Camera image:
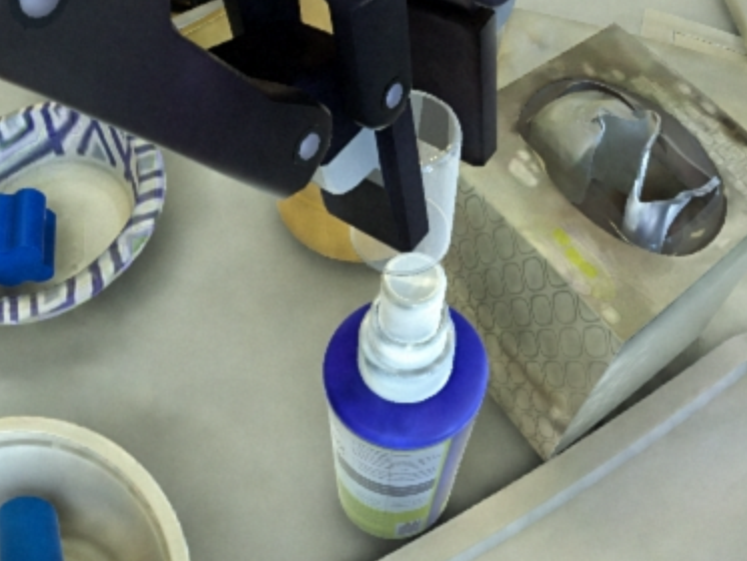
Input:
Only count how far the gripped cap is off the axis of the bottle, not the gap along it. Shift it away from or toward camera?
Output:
Toward
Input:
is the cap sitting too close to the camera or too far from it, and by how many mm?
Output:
too far from the camera, 1.3 mm
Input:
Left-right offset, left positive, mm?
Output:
3.6 mm
